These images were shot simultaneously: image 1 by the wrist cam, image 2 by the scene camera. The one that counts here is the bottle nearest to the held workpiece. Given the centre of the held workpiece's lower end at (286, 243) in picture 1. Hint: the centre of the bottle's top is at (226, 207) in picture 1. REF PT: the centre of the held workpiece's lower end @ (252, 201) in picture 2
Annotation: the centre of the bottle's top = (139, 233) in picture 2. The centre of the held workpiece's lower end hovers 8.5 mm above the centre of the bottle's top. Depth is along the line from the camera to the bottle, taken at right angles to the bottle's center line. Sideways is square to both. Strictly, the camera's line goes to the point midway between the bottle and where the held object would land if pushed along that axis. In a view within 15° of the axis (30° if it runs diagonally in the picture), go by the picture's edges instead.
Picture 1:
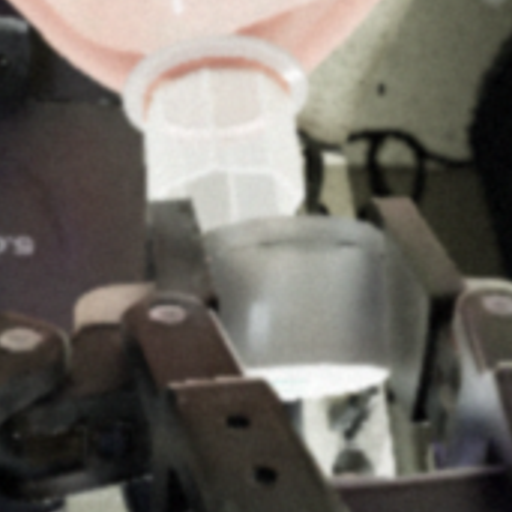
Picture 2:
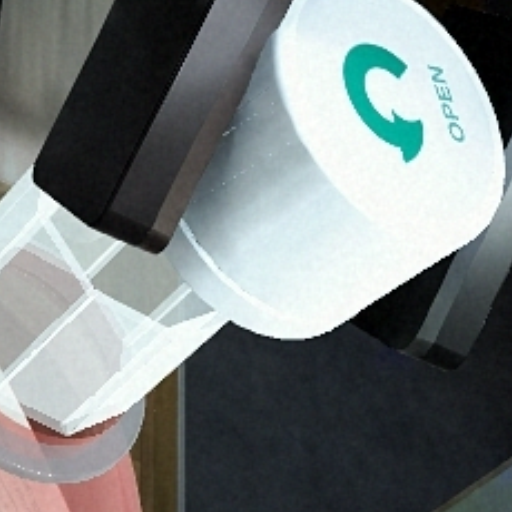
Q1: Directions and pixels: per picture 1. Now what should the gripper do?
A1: Swing the held workpiece's rear end 3° right and 10° to the near side, pivoting on its leading end. Shift the held workpiece 9.1 mm left and 0.7 mm to the far side. Then guide it straight on.

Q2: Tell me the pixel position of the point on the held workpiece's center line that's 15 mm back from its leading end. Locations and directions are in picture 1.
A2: (292, 335)

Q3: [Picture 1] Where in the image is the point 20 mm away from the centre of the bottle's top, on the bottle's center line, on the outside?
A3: (236, 317)

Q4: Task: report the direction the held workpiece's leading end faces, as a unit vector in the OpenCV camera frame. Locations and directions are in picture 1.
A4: [0.00, -0.90, 0.43]

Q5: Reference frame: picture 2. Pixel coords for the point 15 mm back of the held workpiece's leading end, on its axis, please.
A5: (344, 136)

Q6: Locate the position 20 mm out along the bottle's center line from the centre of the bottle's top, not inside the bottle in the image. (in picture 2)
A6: (256, 119)

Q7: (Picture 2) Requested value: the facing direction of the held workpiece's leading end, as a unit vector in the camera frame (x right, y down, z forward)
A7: [-0.59, 0.44, 0.68]

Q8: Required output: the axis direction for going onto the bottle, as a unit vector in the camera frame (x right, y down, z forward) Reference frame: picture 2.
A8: [-0.60, 0.57, 0.55]

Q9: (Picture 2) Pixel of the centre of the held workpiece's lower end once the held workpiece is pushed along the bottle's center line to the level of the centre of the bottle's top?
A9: (204, 245)

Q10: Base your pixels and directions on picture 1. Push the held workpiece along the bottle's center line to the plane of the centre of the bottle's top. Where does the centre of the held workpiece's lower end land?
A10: (280, 198)

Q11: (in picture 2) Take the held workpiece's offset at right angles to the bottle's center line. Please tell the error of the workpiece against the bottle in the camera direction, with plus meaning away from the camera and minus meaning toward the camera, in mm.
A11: +7.0 mm

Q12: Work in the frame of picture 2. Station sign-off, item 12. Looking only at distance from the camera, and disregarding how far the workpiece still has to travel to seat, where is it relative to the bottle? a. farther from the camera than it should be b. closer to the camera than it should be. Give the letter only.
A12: a

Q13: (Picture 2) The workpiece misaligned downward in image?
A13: Yes

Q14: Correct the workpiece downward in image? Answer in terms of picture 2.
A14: No
